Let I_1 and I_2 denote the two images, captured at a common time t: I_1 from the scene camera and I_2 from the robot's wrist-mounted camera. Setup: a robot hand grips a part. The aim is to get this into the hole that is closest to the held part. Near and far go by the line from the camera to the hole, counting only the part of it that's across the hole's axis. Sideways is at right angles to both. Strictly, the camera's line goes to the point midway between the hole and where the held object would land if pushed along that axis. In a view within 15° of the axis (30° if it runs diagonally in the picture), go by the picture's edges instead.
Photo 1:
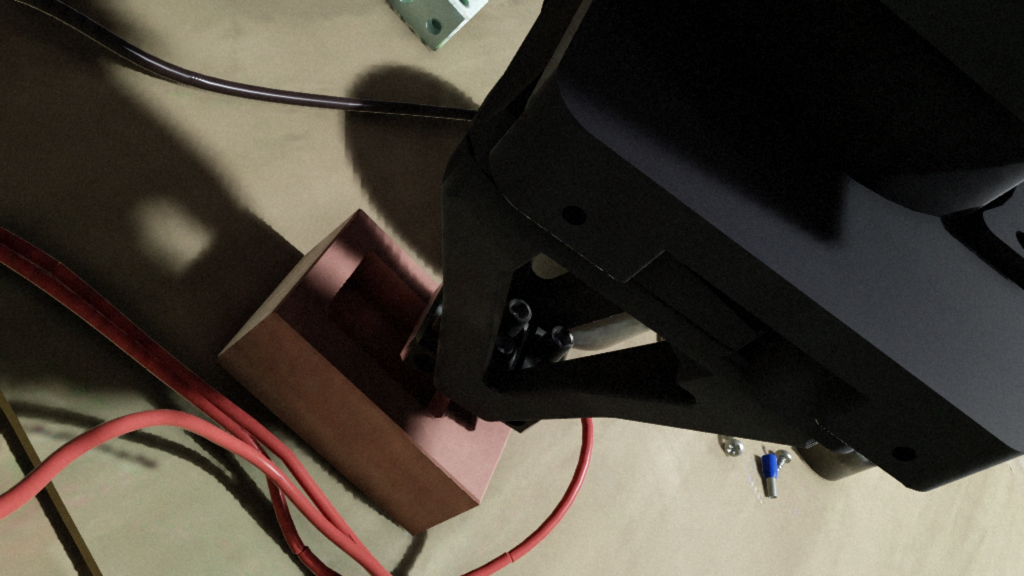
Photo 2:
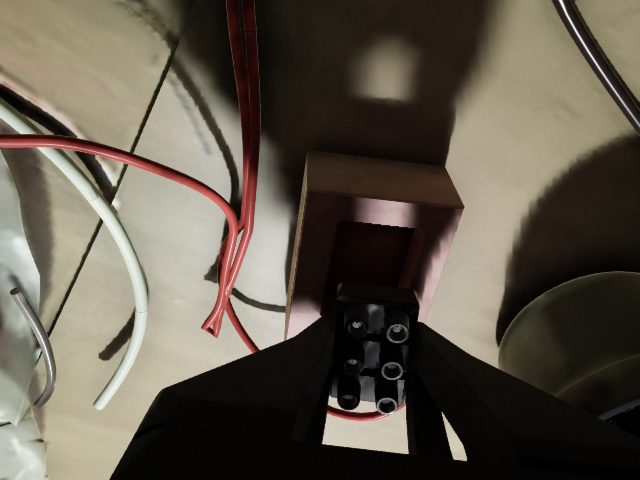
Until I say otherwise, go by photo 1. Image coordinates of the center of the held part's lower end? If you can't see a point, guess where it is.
[476, 363]
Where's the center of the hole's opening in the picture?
[404, 333]
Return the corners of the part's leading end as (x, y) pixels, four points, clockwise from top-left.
[433, 291], [550, 365], [522, 438], [396, 360]
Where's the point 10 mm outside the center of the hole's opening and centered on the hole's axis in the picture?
[433, 313]
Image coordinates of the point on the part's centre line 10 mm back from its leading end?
[497, 341]
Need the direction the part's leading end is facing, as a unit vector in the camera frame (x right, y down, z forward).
[-0.47, 0.51, 0.72]
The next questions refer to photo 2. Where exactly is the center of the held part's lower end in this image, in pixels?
[371, 334]
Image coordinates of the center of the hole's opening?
[369, 276]
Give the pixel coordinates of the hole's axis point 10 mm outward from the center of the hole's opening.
[373, 300]
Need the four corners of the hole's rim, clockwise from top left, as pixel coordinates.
[337, 219], [427, 229], [397, 325], [319, 317]
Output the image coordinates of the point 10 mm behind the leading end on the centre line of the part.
[371, 354]
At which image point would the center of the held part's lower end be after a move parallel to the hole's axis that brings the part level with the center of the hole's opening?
[369, 319]
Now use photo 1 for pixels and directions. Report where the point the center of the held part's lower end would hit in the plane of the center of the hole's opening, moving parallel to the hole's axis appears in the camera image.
[459, 373]
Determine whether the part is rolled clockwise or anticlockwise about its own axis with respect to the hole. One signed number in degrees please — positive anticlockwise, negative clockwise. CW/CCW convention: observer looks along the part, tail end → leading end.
4
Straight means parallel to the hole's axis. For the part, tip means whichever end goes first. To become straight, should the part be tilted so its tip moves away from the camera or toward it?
It should be tilted so its tip moves toward the camera.
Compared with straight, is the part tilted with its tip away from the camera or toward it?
It's tilted with its tip away from the camera.
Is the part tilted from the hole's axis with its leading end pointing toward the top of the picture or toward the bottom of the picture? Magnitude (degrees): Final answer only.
9 degrees down
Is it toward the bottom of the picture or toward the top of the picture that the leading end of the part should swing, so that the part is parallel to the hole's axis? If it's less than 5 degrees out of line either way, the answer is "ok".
up
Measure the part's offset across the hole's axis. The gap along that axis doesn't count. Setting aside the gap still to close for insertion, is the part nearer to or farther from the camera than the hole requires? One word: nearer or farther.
farther
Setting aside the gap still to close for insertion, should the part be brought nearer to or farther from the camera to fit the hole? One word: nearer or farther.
nearer
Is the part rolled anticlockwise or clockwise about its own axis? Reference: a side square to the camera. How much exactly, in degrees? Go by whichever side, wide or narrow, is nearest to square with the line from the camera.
16 degrees anticlockwise
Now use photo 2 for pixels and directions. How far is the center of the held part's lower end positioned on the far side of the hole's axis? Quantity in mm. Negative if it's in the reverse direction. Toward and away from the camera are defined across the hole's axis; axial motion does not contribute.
16
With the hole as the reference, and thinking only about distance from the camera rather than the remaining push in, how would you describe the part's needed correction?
Closer to the camera
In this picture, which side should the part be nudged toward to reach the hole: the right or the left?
It should be nudged toward the right.
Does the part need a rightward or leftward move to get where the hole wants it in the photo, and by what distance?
Rightward, 2 mm
